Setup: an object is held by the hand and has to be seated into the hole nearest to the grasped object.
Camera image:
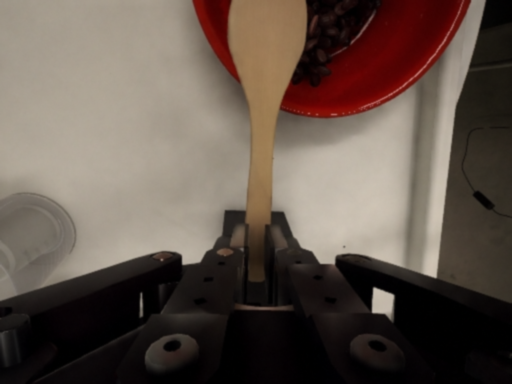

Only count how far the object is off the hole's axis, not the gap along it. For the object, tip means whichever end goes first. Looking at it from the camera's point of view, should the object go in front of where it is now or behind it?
front
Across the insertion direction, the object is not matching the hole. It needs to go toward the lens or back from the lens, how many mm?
Toward the lens, 5 mm.
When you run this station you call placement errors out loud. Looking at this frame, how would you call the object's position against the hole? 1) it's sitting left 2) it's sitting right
2
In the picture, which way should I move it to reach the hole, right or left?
left
